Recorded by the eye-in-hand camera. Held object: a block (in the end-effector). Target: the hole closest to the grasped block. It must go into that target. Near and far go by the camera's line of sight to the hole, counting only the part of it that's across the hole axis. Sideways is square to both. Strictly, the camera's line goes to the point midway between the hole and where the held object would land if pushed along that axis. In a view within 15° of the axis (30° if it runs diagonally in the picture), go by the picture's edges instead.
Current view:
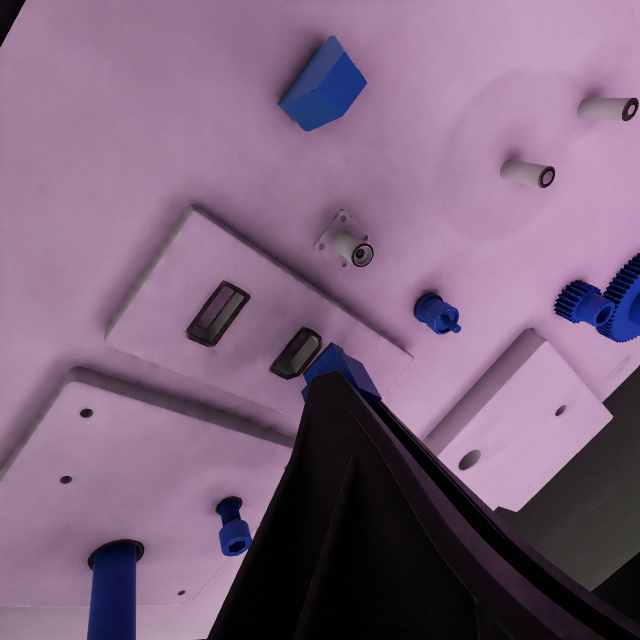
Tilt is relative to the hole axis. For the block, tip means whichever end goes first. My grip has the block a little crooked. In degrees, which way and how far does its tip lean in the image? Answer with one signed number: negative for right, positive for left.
-7°
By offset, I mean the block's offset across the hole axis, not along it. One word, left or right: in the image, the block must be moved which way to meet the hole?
left
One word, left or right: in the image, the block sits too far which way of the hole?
right
